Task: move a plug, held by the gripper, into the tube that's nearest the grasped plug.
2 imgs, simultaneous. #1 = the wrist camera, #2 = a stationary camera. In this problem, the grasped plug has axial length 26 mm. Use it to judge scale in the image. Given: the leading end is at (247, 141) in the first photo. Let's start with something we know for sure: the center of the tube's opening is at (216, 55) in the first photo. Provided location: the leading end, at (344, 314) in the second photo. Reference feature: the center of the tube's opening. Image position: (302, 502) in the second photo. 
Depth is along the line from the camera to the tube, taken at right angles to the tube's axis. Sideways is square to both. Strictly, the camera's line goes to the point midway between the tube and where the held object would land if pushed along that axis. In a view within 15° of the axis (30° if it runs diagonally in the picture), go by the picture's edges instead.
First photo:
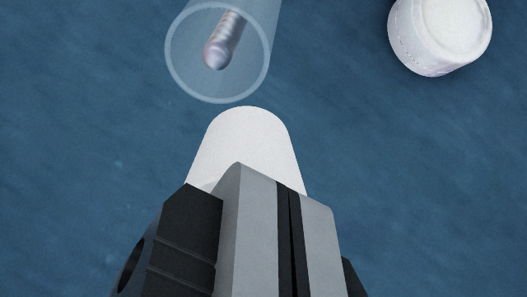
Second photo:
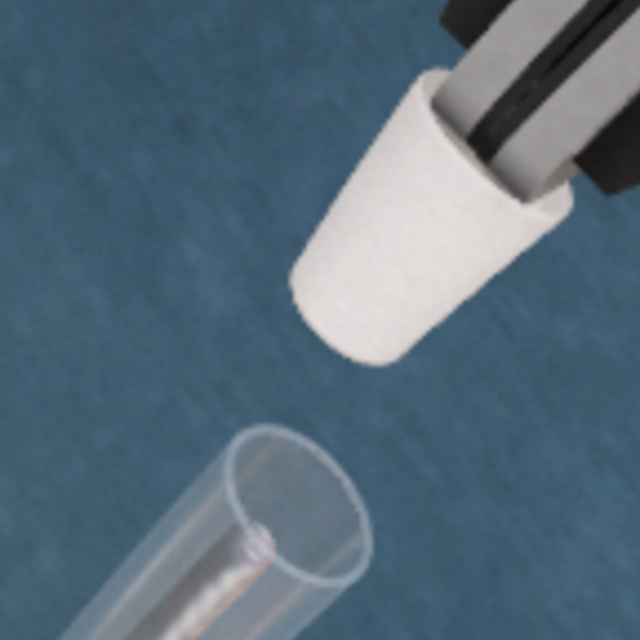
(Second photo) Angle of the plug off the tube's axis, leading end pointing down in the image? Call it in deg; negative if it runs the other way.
5

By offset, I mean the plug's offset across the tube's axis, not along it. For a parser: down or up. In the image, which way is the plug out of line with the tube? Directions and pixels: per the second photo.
up
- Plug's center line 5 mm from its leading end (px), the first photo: (246, 156)
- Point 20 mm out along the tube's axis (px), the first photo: (199, 95)
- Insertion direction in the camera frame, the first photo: [0.07, -0.47, 0.88]
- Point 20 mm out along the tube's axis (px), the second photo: (414, 394)
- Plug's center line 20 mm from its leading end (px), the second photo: (460, 181)
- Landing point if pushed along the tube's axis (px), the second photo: (253, 408)
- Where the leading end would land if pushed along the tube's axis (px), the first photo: (255, 103)

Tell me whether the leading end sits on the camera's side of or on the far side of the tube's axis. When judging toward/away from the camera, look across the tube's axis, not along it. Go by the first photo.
Far side

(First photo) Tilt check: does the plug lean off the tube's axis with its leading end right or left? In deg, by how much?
Left, 5°

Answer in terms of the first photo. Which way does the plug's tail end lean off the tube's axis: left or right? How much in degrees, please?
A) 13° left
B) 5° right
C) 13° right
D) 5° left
B
